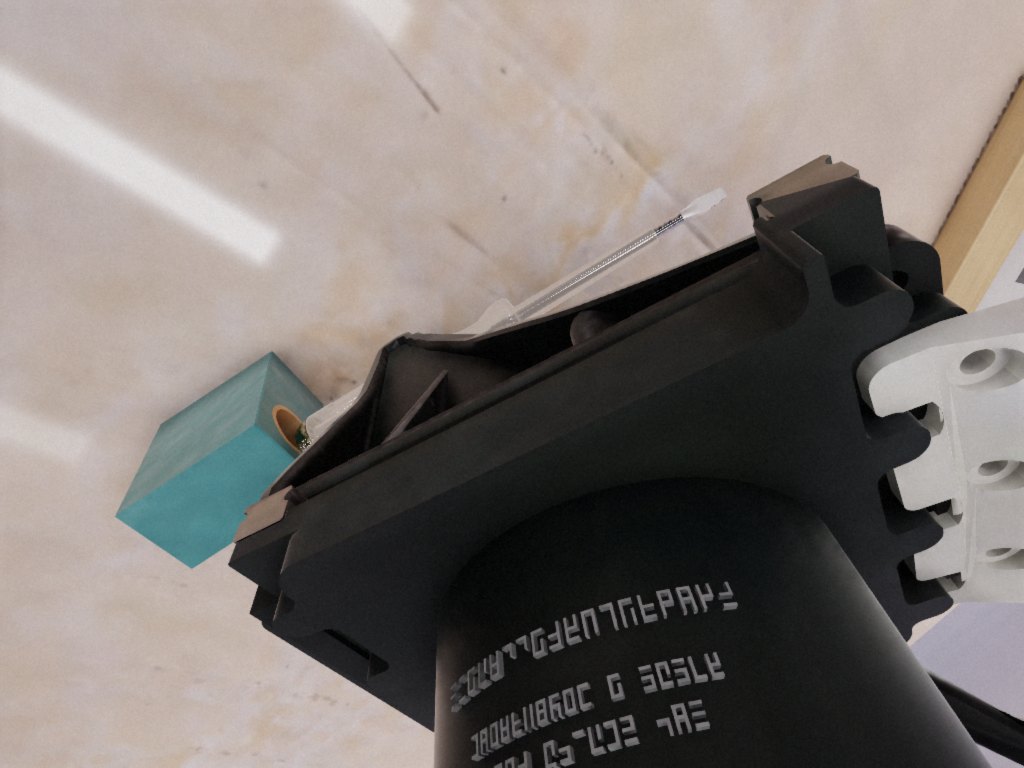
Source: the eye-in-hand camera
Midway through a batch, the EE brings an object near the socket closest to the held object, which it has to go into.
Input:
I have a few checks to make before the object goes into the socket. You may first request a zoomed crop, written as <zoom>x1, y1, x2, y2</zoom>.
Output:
<zoom>210, 380, 370, 540</zoom>
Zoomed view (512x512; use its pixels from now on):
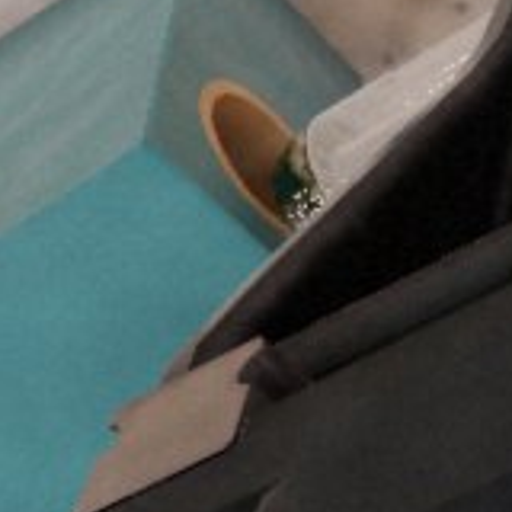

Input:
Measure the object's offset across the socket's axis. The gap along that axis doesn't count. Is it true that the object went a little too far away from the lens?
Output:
No

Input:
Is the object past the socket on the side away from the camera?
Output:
No

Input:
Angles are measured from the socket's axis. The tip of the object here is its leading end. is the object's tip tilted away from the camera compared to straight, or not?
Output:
yes

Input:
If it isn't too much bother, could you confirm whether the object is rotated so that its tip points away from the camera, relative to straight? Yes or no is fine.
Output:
Yes

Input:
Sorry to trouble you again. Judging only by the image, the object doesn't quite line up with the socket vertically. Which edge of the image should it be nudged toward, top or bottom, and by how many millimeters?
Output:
Top, 5.7 mm

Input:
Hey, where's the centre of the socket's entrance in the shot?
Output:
[270, 164]

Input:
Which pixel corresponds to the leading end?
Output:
[307, 211]

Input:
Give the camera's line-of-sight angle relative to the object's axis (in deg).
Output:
62.1 deg

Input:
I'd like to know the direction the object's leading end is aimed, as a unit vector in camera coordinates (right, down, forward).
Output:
[-0.85, 0.50, 0.13]

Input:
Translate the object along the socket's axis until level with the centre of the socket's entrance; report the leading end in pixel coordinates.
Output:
[286, 225]
